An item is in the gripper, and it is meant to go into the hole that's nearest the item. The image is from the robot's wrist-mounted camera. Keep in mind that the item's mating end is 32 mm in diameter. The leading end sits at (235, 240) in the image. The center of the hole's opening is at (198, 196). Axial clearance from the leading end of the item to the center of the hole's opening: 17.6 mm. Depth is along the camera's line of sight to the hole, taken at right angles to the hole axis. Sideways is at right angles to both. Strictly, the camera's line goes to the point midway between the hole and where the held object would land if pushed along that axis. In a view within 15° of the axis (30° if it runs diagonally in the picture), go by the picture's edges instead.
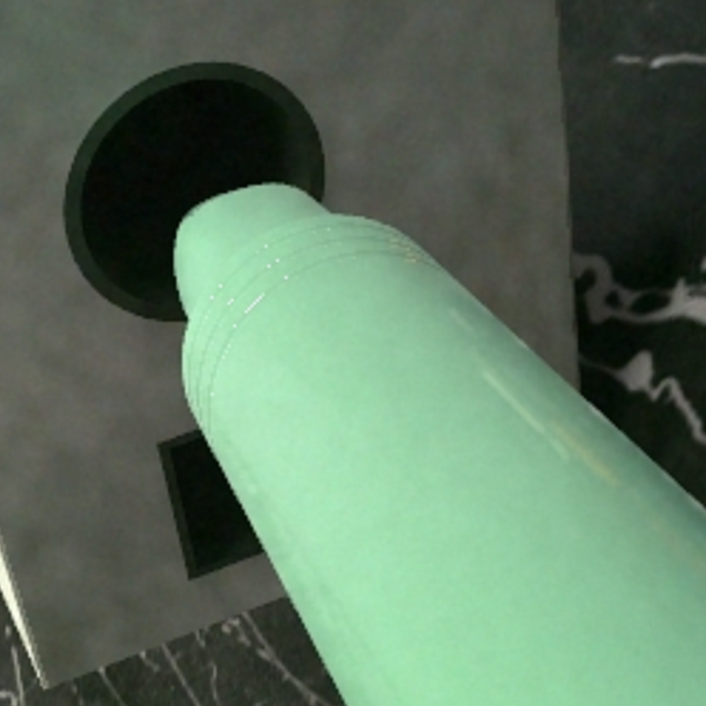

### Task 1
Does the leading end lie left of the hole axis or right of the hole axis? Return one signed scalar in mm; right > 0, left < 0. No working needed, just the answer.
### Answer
-0.2
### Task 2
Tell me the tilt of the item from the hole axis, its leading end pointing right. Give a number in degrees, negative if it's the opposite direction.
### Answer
2
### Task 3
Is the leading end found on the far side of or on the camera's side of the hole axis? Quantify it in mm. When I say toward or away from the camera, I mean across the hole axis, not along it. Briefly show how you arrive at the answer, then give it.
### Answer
Leading end at (235, 240), hole at (198, 196)
Gap along the axis ≈ 17.6 mm
Pushed straight in, it lands at (190, 190)
Its miss has a component of 10.1 px towards the camera
Scale that way ≈ 6.18 px/mm
Offset = 10.1 / 6.18 = 1.6 mm
Answer: camera's side, 1.6 mm
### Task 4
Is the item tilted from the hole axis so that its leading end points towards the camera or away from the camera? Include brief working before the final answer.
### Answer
If it were straight, the item would be seen about 32° from end-on
It's seen about 25° from end-on
Its back end leans 32 - 25 = 7° towards the camera, so its leading end points away from the camera
Answer: away
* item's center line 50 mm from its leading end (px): (359, 400)
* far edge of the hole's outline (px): (265, 271)
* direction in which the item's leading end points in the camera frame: [-0.26, -0.42, 0.87]
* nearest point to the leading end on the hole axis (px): (243, 246)
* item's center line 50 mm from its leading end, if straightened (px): (404, 425)
